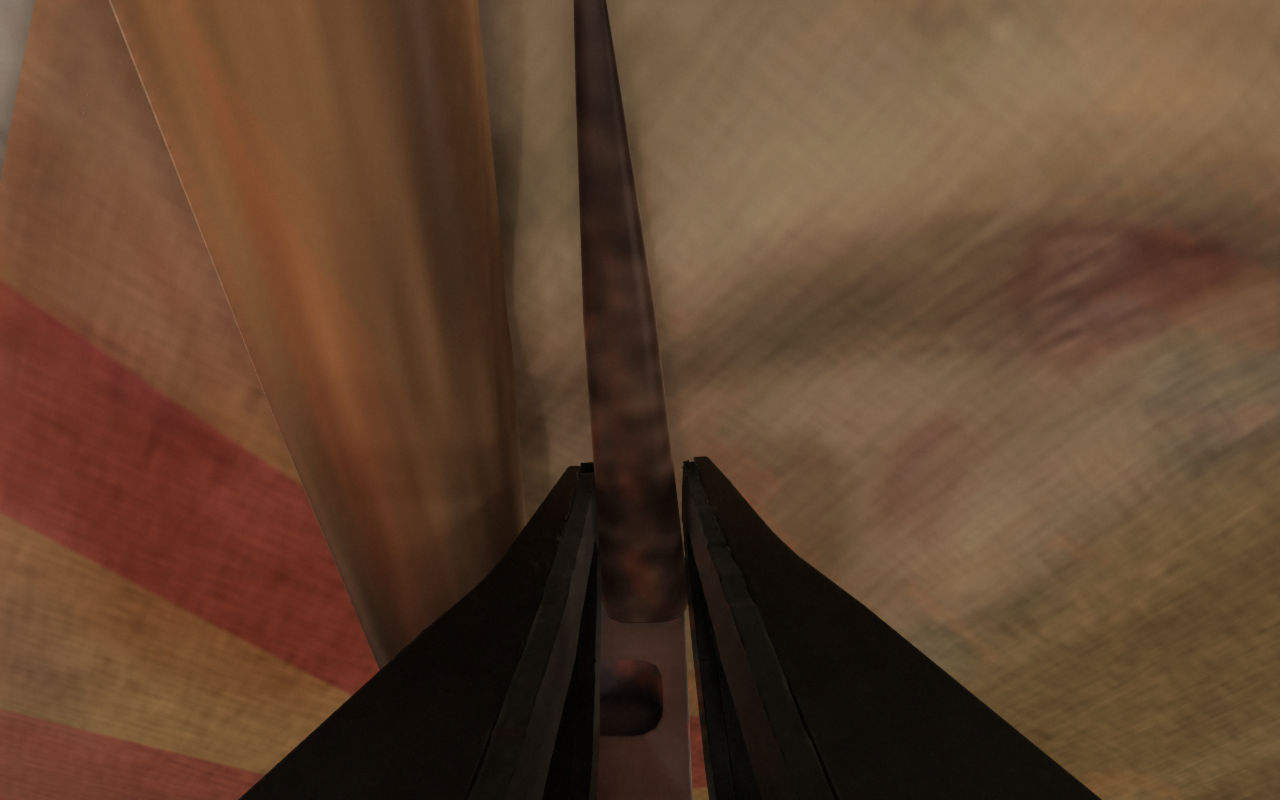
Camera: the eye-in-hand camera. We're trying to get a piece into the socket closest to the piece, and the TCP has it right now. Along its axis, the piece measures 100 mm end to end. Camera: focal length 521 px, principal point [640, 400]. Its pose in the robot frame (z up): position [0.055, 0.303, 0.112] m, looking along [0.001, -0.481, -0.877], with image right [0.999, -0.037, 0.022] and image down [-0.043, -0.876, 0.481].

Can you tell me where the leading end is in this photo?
[646, 594]
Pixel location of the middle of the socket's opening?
[620, 695]
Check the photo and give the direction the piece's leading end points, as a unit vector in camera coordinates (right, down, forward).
[0.08, 0.92, 0.37]
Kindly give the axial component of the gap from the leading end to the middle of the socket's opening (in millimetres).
34
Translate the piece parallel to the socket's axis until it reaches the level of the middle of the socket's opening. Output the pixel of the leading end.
[656, 698]
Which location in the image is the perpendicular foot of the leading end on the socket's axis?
[605, 591]
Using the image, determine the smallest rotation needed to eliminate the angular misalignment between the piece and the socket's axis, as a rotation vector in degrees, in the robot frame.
[7, 0, 0]
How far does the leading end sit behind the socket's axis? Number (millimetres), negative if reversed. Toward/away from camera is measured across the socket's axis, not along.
-2
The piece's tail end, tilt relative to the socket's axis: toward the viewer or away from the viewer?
away
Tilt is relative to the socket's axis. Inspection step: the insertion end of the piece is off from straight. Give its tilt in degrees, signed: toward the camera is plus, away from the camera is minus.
7°
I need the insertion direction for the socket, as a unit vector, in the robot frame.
[0.04, -1.00, 0.00]
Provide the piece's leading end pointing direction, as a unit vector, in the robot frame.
[0.04, -0.99, 0.12]
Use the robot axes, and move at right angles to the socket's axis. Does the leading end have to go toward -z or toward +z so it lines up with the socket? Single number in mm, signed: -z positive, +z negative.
1
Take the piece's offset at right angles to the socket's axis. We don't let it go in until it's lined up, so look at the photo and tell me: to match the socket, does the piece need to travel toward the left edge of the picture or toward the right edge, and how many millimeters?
Toward the left edge, 8 mm
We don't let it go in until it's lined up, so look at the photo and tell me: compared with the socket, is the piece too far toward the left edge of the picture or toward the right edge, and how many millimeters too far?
Toward the right edge, 8 mm
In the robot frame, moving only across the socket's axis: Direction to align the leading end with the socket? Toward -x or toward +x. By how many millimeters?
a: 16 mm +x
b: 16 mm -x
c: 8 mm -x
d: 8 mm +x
c
